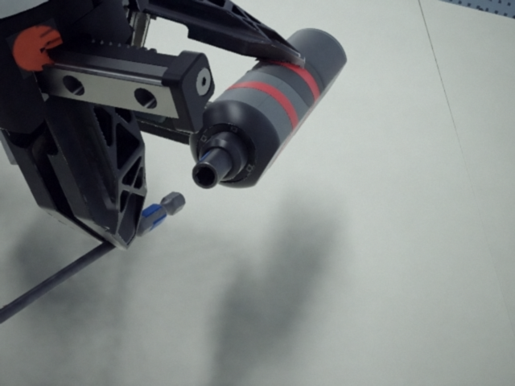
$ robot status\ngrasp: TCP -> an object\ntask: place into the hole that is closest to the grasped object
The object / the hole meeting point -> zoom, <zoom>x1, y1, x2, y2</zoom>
<zoom>130, 160, 240, 270</zoom>
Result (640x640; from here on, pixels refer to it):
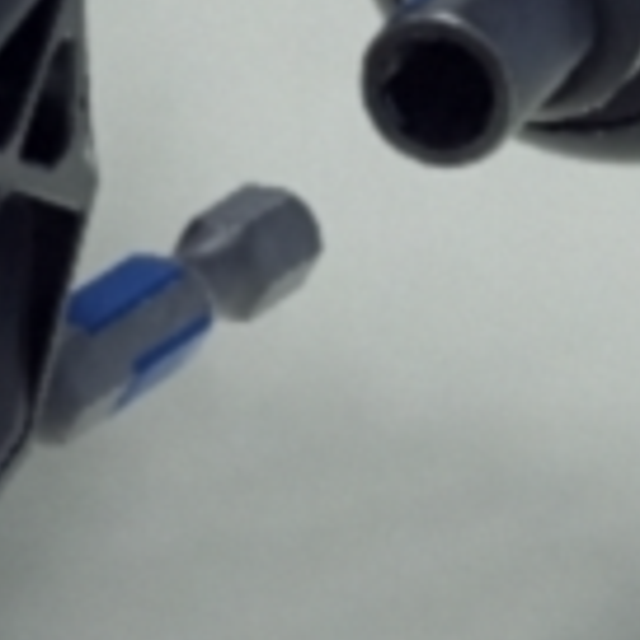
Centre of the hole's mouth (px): (436, 93)
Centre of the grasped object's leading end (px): (283, 228)
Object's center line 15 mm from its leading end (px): (140, 322)
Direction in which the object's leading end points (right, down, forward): [0.48, -0.36, 0.80]
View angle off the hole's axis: 28.7°
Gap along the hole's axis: 7.5 mm
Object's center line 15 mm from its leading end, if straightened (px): (191, 325)
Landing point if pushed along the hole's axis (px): (327, 183)
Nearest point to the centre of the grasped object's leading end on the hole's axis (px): (395, 137)

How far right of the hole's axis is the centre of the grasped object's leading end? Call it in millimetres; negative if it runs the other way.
-7.3

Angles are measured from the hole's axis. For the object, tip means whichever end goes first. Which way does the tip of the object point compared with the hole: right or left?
Right

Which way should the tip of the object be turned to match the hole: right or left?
Left

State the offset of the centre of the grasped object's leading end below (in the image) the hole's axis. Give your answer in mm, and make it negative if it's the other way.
+6.7

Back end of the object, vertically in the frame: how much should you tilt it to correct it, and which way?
1.6°, up

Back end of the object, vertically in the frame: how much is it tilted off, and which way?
1.6°, down
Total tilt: 13.0°
